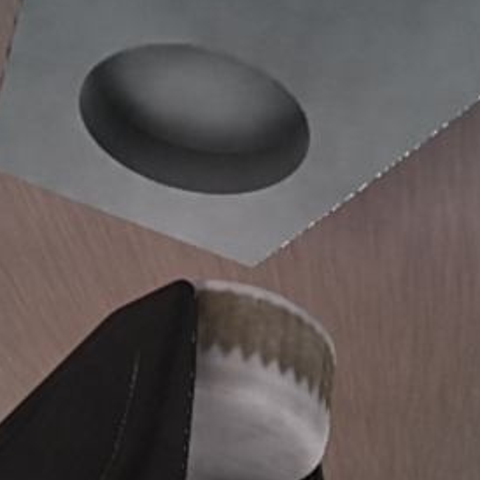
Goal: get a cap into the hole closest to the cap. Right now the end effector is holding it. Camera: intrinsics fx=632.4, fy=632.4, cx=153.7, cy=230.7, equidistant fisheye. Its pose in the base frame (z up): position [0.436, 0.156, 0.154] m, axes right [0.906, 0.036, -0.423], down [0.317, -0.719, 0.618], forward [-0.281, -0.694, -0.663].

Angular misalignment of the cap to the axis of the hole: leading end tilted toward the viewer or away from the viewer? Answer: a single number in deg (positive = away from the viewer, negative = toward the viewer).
18
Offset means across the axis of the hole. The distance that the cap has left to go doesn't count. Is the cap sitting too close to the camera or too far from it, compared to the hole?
Too far
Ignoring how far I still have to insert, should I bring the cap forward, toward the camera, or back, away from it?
I should bring it forward.
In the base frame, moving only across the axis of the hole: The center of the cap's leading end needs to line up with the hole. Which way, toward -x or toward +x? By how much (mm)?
11 mm -x
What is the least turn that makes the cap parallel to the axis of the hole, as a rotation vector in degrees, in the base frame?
[17, 0, -4]
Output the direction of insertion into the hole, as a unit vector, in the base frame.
[-0.20, 0.31, -0.93]
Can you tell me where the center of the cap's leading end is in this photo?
(226, 353)
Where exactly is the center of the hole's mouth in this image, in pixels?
(192, 129)
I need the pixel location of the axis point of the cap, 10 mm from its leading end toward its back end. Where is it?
(214, 413)
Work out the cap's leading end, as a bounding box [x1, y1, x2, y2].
[121, 278, 335, 410]
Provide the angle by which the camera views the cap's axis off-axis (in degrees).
54
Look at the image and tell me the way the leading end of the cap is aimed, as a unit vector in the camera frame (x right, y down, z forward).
[0.23, -0.67, 0.70]
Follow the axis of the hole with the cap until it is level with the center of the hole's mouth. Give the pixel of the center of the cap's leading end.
(260, 171)
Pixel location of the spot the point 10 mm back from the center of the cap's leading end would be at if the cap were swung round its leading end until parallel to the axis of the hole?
(212, 421)
